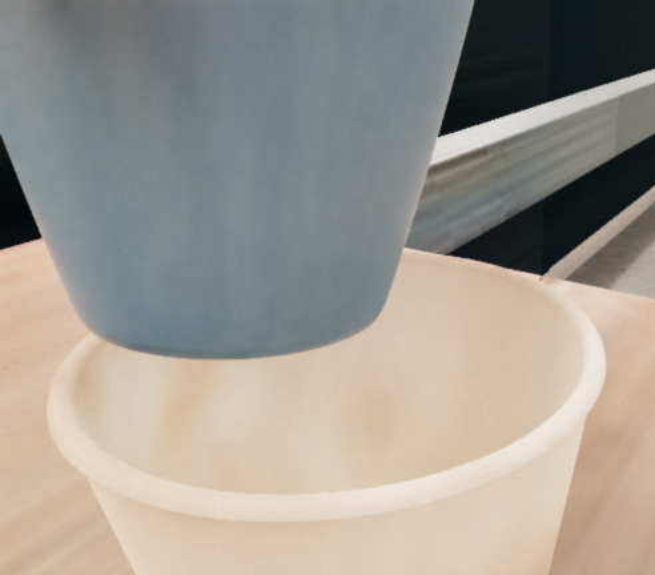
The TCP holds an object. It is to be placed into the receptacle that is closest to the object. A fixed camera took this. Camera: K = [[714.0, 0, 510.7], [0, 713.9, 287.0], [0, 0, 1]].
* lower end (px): x=241, y=307
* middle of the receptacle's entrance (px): x=344, y=336
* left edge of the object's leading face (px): x=82, y=310
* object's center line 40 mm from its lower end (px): x=235, y=67
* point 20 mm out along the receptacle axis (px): x=335, y=226
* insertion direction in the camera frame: [-0.02, 0.92, 0.39]
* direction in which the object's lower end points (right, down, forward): [-0.10, 0.95, 0.31]
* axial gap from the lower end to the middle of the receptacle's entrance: 4.4 mm
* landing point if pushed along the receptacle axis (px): x=244, y=330
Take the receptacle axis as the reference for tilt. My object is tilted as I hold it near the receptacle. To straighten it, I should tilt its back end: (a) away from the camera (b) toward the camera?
b
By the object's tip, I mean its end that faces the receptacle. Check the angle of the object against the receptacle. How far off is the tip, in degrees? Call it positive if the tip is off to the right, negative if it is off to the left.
-6°
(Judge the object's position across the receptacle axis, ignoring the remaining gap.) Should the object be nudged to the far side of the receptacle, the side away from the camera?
No
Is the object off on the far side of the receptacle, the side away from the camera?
Yes
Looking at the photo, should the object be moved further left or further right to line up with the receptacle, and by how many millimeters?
Further right, 16.6 mm
